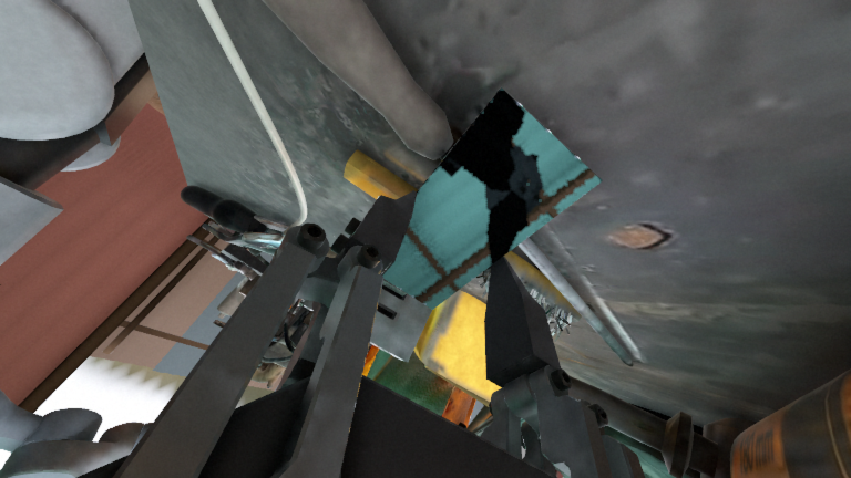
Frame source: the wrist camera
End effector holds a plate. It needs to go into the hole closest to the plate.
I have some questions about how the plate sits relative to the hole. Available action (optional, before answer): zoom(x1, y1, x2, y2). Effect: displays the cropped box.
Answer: zoom(210, 50, 620, 460)
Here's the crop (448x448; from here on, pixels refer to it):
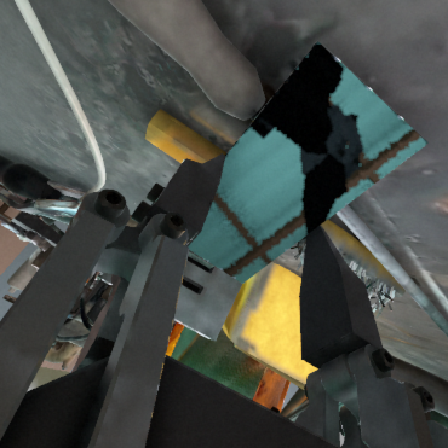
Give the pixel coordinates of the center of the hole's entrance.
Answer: [174, 275]
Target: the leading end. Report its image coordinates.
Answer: [204, 257]
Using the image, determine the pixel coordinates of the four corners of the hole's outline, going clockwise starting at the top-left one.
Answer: [148, 254], [204, 287], [199, 294], [143, 262]
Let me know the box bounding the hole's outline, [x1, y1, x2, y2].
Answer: [143, 254, 204, 294]
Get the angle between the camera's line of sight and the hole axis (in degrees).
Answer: 10
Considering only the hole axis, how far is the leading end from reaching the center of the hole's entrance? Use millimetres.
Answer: Unclear from nearly end-on: roughly 106 to 134 mm. A side view would settle it.
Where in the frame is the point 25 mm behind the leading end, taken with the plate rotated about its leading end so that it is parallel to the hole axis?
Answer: [217, 249]
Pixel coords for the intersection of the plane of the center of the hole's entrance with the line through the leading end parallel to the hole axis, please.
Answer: [175, 277]
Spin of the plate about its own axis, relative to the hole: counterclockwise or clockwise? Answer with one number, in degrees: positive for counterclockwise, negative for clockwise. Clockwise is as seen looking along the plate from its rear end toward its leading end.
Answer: 1
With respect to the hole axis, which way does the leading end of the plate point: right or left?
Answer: left
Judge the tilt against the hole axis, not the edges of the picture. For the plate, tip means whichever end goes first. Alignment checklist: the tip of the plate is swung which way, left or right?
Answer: left
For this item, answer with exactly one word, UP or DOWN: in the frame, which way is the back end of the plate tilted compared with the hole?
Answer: UP
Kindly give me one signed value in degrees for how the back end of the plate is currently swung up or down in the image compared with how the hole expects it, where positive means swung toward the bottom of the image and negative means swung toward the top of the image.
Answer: -22°
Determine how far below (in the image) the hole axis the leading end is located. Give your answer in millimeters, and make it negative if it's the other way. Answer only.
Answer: 2.4
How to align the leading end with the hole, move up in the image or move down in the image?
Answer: up
